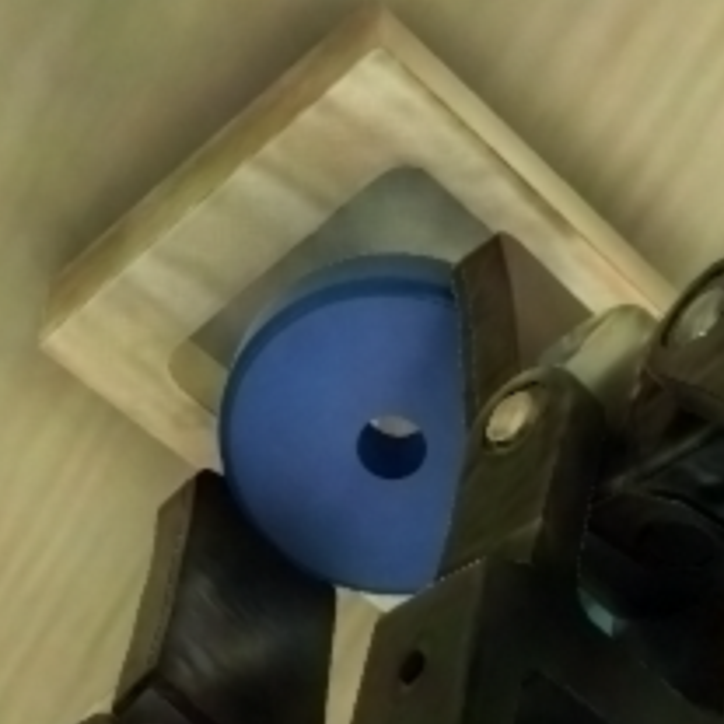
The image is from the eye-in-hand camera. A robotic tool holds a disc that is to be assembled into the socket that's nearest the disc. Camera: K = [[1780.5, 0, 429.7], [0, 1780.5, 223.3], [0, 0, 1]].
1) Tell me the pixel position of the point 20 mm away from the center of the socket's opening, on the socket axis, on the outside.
(407,467)
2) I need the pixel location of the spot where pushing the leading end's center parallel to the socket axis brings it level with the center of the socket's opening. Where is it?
(391,352)
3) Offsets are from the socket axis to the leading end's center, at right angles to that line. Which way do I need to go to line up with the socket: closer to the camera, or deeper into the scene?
Deeper into the scene.
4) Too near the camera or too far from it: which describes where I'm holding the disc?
Too near the camera.
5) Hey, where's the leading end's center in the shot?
(398,405)
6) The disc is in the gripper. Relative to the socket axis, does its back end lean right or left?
left
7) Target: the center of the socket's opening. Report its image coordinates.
(394,363)
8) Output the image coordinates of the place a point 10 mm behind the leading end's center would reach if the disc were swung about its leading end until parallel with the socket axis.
(405,459)
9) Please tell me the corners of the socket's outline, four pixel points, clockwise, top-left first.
(153,367), (406,151), (628,360), (383,549)
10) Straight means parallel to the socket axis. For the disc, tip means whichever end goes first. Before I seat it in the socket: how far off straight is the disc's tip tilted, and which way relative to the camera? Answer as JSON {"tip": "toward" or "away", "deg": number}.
{"tip": "away", "deg": 10}
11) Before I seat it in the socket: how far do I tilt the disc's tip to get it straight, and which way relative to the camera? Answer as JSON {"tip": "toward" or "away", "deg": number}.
{"tip": "toward", "deg": 10}
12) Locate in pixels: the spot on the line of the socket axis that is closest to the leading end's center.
(401,416)
